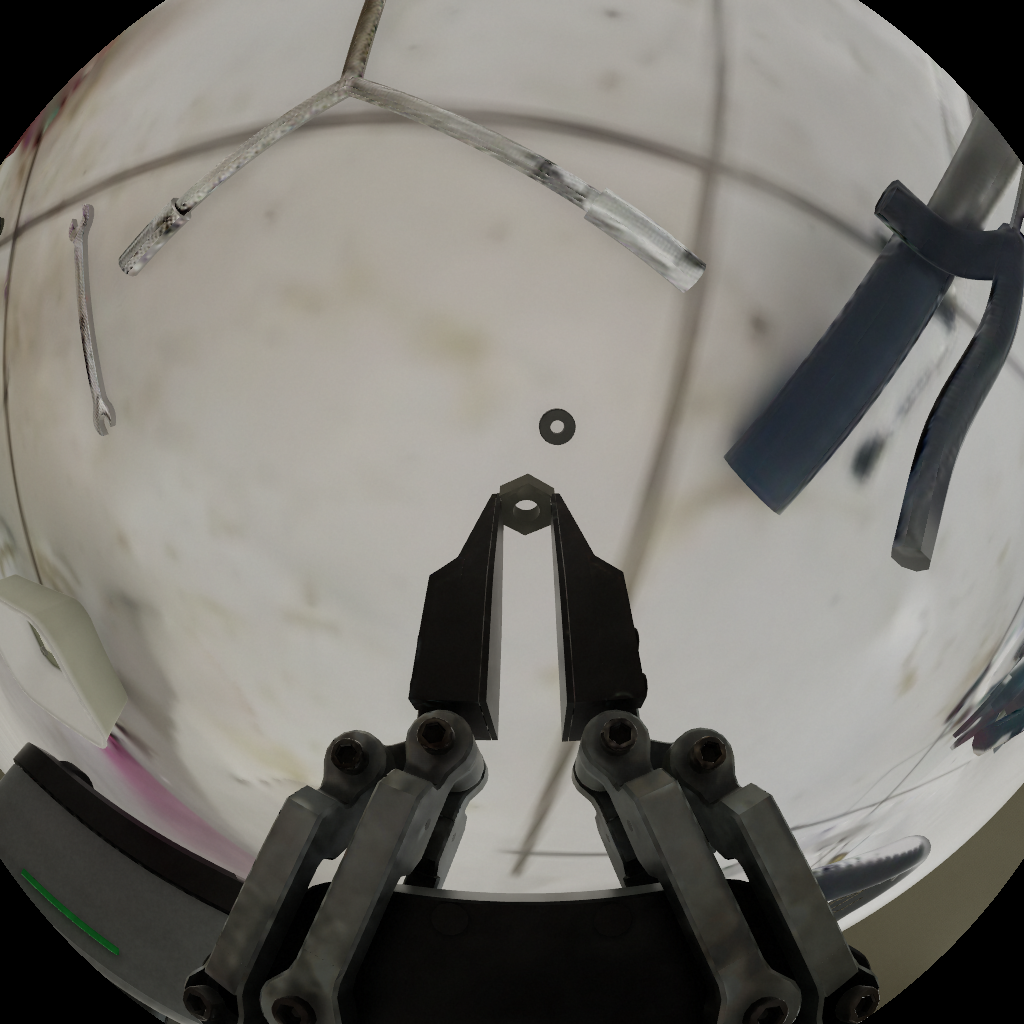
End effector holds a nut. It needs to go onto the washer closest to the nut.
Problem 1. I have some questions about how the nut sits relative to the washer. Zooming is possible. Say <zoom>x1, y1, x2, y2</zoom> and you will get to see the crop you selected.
<zoom>440, 370, 640, 570</zoom>
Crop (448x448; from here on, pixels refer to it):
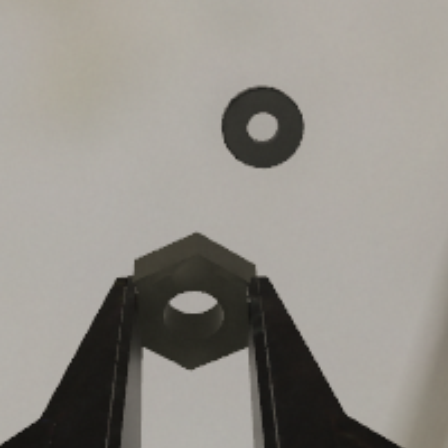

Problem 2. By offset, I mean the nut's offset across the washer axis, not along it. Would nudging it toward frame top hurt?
No

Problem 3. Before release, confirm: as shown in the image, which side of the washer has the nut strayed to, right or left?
Left

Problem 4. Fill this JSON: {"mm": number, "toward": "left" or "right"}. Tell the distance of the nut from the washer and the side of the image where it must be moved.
{"mm": 11.1, "toward": "right"}

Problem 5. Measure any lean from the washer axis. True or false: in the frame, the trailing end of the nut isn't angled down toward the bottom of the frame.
False

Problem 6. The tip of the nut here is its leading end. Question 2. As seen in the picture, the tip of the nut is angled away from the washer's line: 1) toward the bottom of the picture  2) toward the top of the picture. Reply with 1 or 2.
2

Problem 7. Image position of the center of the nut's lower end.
[193, 287]

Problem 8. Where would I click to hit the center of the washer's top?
[263, 128]

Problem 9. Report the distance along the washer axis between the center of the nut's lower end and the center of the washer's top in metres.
Can't tell exactly when looking along the axis: about 0.0330 to 0.0490 m. A look from the side would help.

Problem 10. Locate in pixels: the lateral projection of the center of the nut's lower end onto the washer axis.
[291, 185]

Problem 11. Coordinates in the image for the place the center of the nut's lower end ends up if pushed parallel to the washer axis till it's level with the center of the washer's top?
[191, 205]

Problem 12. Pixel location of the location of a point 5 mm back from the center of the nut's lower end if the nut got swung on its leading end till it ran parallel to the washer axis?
[193, 301]
